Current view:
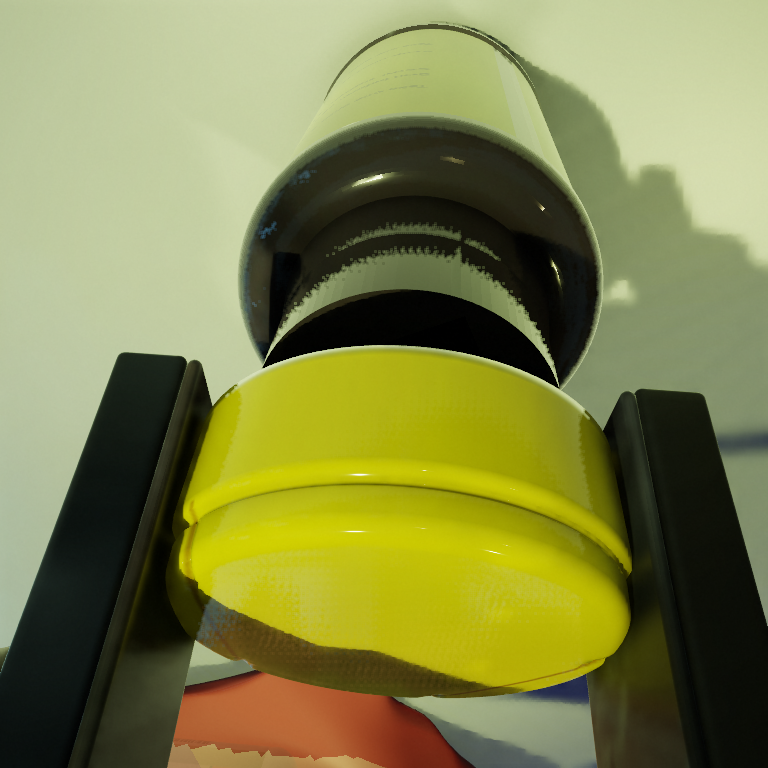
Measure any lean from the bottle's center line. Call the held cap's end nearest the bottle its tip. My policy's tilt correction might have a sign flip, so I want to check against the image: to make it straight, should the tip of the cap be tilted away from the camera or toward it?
The tip should be tilted away from the camera.
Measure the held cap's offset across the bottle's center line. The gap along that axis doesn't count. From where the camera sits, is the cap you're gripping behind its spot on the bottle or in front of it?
Behind
